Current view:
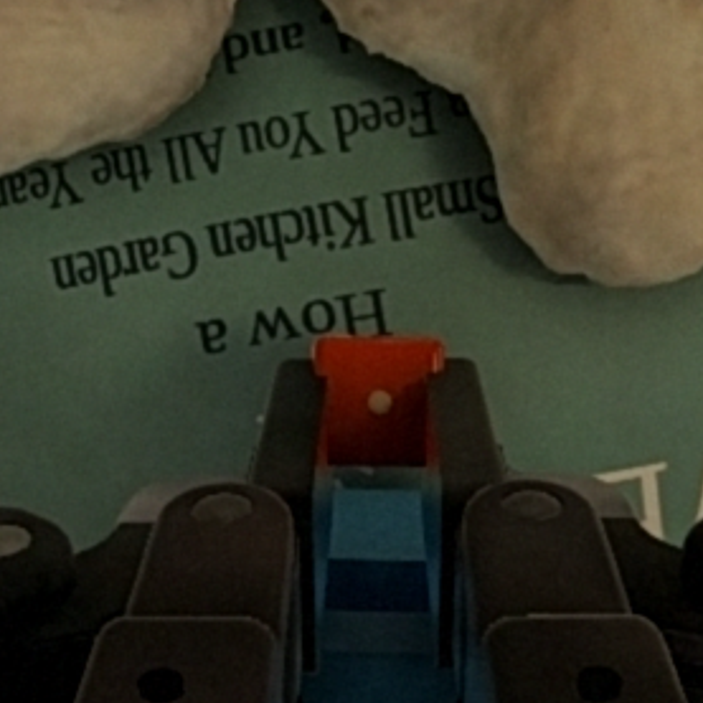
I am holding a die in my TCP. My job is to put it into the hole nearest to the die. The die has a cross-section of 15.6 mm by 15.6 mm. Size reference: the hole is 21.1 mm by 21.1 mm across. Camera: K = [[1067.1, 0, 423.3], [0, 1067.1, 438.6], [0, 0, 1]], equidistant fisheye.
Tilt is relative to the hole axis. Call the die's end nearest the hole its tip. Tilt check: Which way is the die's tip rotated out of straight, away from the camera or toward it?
The tip is rotated 7° toward the camera.
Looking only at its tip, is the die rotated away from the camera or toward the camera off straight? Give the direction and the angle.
Toward the camera, 7°
